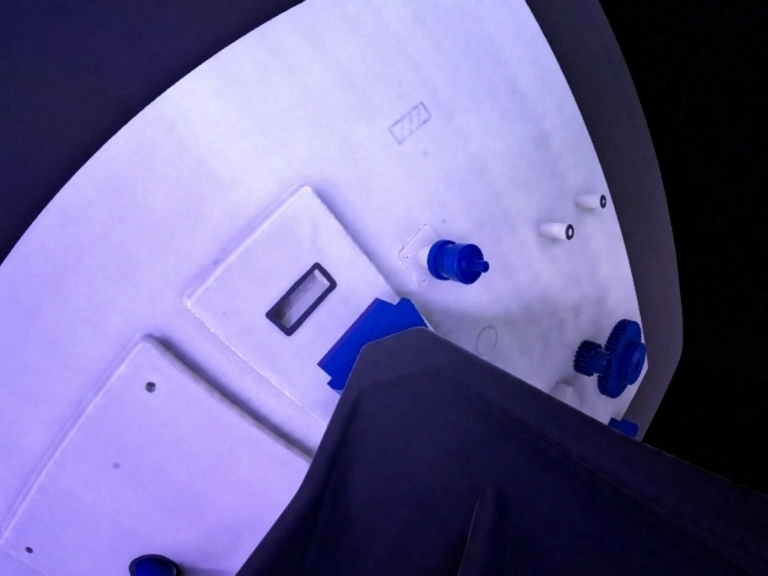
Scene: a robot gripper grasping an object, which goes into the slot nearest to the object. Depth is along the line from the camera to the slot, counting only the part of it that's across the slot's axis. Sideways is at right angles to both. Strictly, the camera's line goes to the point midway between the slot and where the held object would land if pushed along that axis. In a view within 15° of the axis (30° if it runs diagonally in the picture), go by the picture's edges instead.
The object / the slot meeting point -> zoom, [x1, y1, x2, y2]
[200, 210, 440, 450]
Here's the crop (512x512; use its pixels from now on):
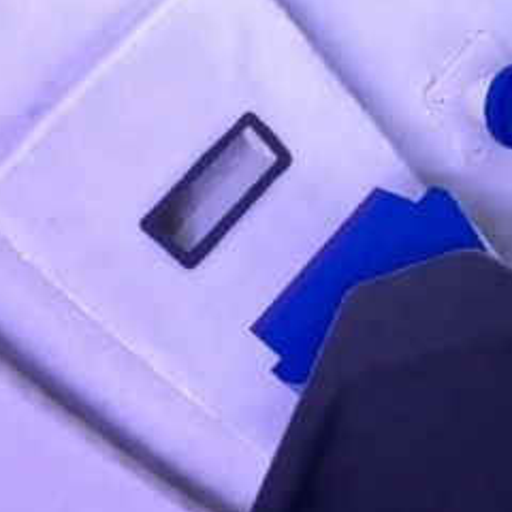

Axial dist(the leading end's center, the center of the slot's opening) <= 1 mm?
No

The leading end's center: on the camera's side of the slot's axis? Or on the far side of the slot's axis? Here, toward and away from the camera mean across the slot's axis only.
Camera's side

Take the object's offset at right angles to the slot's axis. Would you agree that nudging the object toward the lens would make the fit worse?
Yes

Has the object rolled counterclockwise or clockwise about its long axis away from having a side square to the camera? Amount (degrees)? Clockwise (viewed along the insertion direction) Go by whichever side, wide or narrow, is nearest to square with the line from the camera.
Clockwise, 12°

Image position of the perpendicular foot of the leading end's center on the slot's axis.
(360, 273)

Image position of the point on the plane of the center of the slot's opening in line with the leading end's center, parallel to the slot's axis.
(199, 192)

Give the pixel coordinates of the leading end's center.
(334, 277)

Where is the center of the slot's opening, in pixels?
(219, 190)

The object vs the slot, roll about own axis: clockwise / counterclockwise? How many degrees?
Counterclockwise, 1°

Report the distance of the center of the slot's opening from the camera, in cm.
11.8 cm
